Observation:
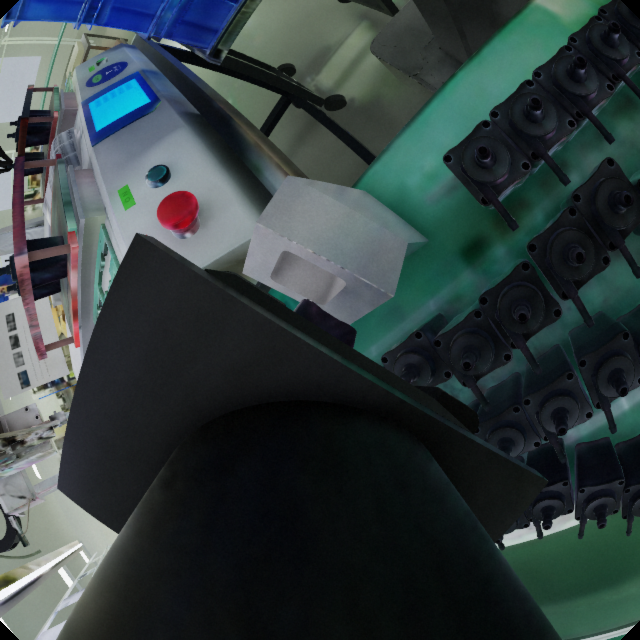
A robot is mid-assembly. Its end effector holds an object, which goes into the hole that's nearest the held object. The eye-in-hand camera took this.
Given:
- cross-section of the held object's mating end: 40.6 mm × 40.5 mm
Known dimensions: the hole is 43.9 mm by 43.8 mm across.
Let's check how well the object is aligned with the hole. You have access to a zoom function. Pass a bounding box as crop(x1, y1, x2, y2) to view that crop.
crop(190, 180, 430, 420)
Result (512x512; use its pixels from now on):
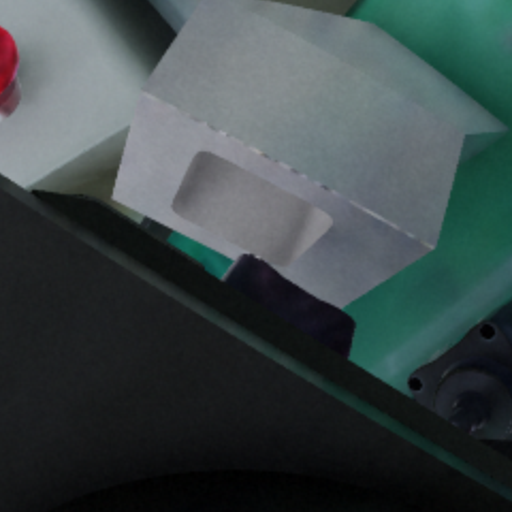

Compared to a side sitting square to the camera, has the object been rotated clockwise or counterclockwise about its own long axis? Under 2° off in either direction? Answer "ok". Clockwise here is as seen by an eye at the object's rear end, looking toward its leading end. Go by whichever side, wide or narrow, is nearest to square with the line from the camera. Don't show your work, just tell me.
Clockwise

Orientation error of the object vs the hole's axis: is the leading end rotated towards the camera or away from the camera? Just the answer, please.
Away

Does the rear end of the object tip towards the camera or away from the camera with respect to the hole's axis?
Towards
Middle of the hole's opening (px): (246, 214)
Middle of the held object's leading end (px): (272, 325)
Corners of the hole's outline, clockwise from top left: (198, 145), (339, 219), (284, 270), (168, 211)
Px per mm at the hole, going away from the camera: 1.6
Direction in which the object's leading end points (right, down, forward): [0.29, -0.60, 0.75]
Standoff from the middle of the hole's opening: 29.9 mm
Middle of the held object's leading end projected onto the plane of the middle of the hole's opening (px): (306, 239)
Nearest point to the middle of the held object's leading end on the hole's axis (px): (208, 298)
